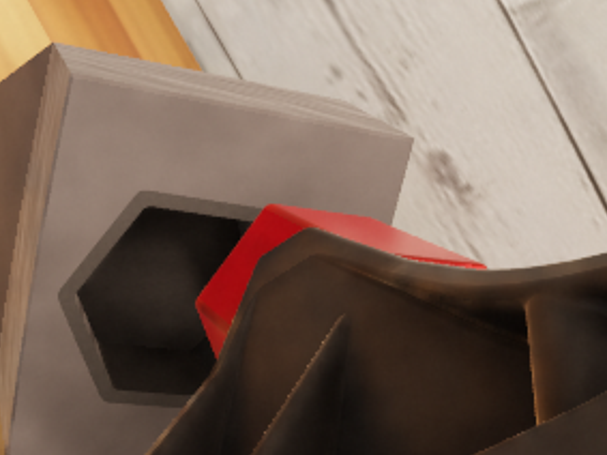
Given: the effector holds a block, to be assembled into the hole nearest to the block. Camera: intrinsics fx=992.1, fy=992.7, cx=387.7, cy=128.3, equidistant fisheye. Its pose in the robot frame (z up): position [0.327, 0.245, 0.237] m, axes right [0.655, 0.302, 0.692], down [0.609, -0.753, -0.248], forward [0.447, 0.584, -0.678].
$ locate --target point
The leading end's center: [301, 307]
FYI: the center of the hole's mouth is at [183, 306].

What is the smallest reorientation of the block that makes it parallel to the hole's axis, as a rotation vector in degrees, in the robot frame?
[7, 1, 0]
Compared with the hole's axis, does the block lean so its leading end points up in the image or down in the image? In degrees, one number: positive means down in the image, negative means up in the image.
6
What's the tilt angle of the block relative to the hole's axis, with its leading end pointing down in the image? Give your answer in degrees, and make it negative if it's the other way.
6
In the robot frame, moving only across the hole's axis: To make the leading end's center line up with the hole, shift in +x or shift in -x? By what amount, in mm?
7.3 mm -x
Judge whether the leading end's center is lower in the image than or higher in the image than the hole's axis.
higher
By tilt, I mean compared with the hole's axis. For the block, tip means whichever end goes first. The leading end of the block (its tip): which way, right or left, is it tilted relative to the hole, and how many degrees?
Left, 5°
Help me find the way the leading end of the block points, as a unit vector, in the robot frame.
[0.01, 0.45, -0.89]
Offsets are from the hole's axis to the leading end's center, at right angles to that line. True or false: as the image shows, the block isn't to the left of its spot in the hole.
True
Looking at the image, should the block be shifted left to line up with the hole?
Yes
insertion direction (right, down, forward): [-0.40, -0.22, 0.89]
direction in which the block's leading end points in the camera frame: [-0.47, -0.11, 0.87]
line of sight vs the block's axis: 29°
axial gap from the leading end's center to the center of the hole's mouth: 25.1 mm
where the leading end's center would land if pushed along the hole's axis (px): [262, 261]
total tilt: 7°
